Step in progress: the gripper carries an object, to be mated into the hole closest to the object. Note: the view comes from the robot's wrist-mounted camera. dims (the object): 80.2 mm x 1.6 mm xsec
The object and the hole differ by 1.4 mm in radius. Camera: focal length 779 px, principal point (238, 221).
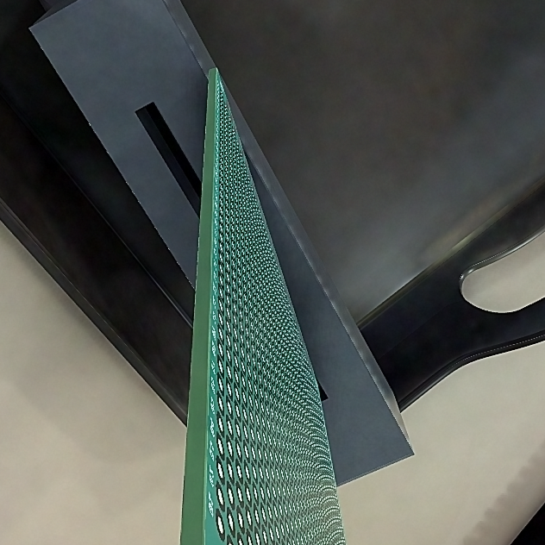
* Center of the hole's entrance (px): (240, 267)
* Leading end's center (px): (268, 243)
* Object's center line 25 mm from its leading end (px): (276, 303)
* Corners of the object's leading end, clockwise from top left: (209, 69), (216, 67), (318, 385), (311, 387)
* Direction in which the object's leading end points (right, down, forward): [-0.02, -0.42, 0.91]
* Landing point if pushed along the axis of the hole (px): (268, 242)
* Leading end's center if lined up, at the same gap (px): (240, 268)

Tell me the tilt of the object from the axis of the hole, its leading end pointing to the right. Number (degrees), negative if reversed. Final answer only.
1

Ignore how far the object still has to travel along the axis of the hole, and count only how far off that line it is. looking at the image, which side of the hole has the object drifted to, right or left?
right

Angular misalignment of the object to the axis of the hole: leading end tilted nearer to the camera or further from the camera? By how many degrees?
1° nearer

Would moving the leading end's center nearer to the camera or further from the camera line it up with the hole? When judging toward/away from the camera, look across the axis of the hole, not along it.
Further

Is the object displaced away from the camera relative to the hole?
No

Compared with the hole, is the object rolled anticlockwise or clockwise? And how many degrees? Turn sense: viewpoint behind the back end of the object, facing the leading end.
11° clockwise

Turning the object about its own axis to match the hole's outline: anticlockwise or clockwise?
Anticlockwise
